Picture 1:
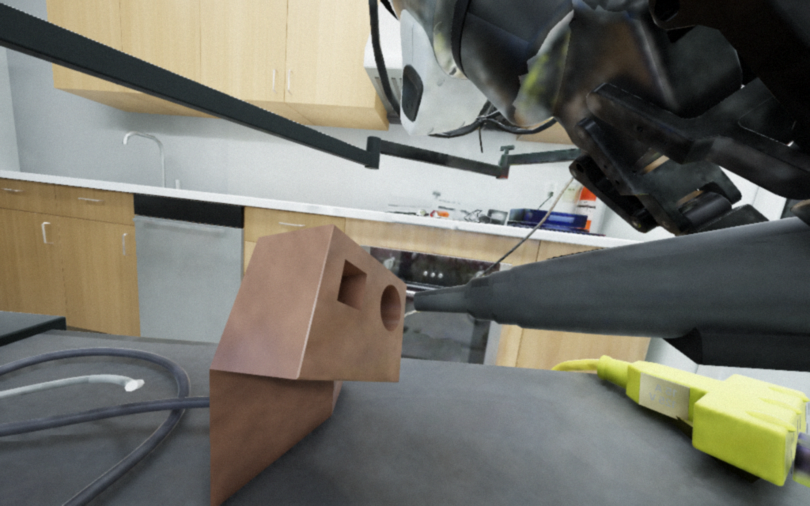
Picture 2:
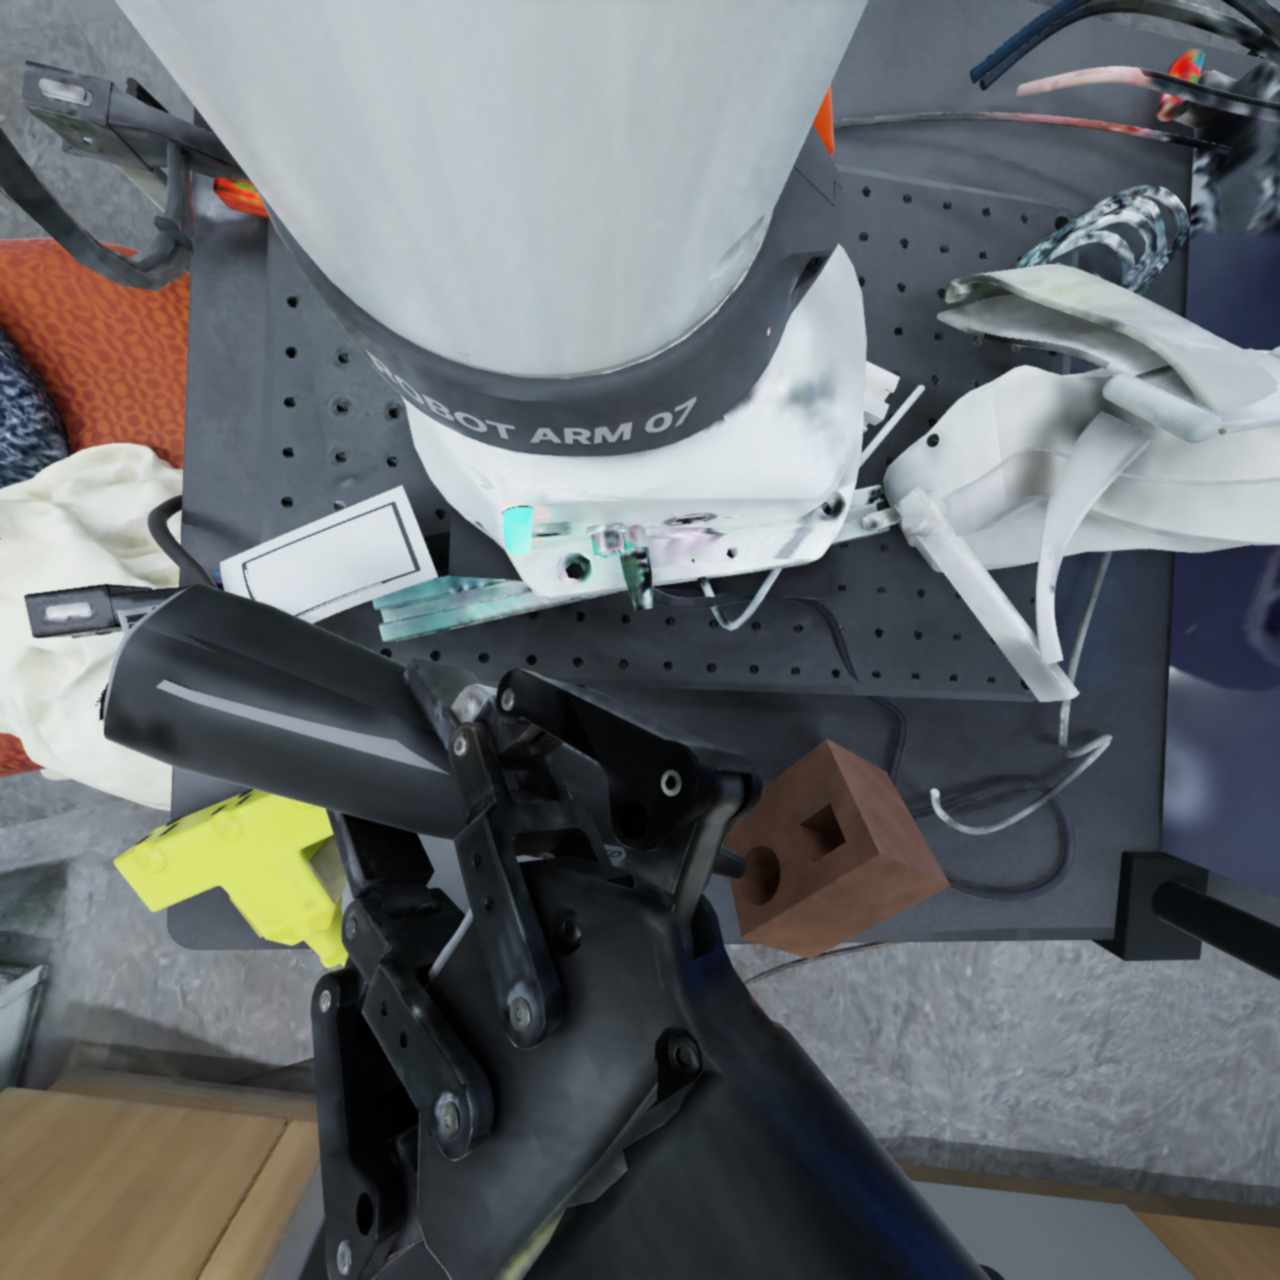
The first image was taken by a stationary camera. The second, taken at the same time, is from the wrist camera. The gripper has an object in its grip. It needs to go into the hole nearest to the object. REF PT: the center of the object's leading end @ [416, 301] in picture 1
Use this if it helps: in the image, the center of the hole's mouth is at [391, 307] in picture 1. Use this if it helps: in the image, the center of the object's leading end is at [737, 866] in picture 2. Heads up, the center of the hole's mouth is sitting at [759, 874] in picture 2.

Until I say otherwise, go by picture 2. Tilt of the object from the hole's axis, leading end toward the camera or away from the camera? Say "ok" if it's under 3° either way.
ok
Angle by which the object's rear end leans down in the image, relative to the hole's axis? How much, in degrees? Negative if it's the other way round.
1.3
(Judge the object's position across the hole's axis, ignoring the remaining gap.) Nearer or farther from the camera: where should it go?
farther
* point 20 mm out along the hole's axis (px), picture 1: [425, 306]
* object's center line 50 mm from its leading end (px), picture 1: [520, 296]
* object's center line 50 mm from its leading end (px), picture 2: [644, 835]
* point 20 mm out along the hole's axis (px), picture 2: [726, 862]
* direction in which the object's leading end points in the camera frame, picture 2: [0.81, 0.43, 0.39]
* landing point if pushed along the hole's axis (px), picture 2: [764, 876]
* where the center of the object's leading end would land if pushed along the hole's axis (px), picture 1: [389, 302]
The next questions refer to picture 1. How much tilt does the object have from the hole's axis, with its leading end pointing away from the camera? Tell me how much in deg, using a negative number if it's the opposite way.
-0.7
